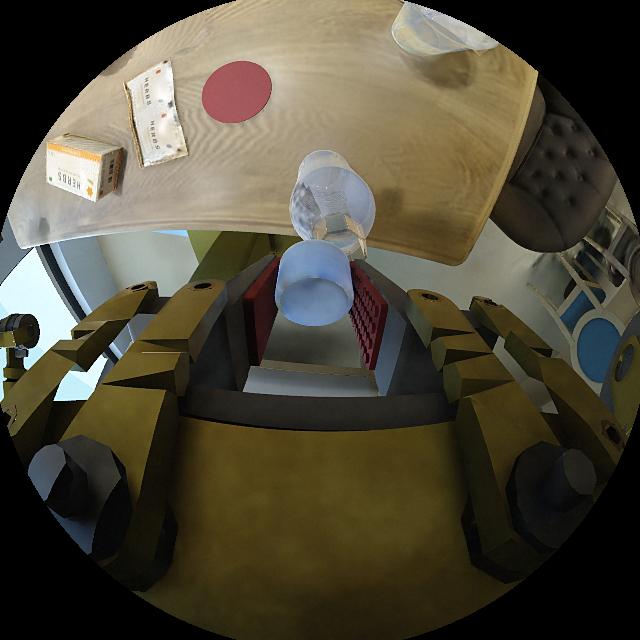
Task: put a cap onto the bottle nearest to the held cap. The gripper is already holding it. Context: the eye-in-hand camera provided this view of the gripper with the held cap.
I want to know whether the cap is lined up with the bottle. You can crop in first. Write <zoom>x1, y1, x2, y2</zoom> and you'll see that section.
<zoom>250, 180, 420, 350</zoom>
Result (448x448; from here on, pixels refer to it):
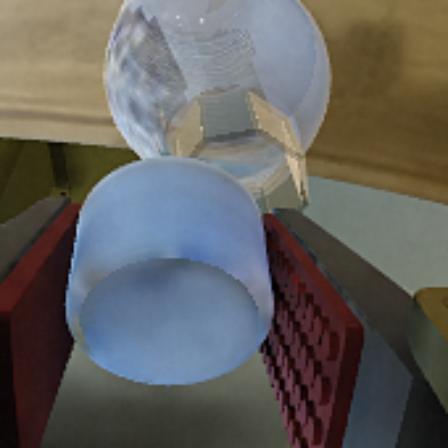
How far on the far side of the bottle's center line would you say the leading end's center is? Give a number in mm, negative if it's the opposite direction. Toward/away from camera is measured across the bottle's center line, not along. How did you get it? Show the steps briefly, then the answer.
Leading end at [170, 232], bottle at [242, 191]
Gap along the axis ≈ 10.2 mm
Pushed straight on, it lands at [170, 201]
Its miss has a component of 3.7 px further from the camera
Scale that way ≈ 4.55 px/mm
Offset = 3.7 / 4.55 = 0.8 mm
So: 0.8
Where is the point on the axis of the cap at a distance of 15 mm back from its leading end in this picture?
[169, 291]
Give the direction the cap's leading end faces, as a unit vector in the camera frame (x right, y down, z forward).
[-0.01, -0.77, 0.64]
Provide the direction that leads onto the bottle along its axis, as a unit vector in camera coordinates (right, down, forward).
[-0.02, -0.74, 0.67]
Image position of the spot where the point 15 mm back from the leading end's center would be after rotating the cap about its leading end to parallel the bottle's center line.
[170, 287]
